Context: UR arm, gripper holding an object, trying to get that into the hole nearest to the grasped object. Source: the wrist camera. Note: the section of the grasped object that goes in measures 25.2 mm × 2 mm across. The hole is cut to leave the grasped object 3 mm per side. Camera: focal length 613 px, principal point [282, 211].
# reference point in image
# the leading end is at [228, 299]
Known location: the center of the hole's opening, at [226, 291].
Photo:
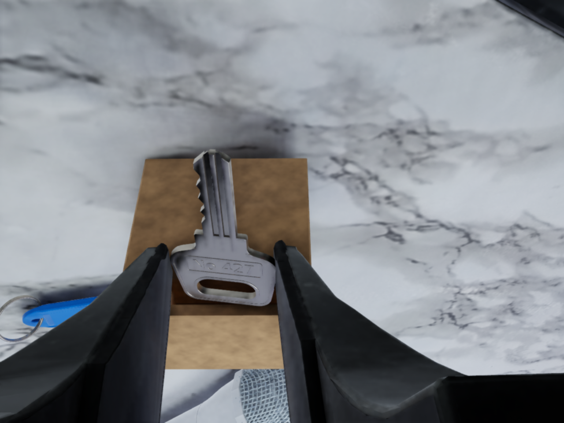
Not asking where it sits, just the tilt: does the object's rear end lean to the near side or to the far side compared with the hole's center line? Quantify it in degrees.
1° to the far side
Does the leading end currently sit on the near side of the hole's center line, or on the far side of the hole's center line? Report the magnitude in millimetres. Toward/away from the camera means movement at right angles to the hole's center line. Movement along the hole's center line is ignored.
4.0 mm to the near side
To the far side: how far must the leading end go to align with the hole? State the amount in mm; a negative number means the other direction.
4.0
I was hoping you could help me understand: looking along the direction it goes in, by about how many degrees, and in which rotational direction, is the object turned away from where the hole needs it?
8° clockwise
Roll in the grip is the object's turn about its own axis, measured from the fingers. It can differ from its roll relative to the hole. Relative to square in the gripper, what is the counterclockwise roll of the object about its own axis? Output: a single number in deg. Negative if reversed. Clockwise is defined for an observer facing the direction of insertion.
-11
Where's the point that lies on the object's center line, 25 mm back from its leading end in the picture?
[221, 238]
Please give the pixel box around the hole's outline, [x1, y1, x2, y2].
[164, 278, 285, 304]
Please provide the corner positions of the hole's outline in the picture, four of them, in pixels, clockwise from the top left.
[168, 278], [285, 278], [285, 304], [164, 304]
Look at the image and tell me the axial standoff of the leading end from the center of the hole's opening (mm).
1.9
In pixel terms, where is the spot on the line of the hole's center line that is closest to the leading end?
[225, 287]
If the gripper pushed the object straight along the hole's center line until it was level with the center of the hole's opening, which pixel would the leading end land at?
[229, 303]
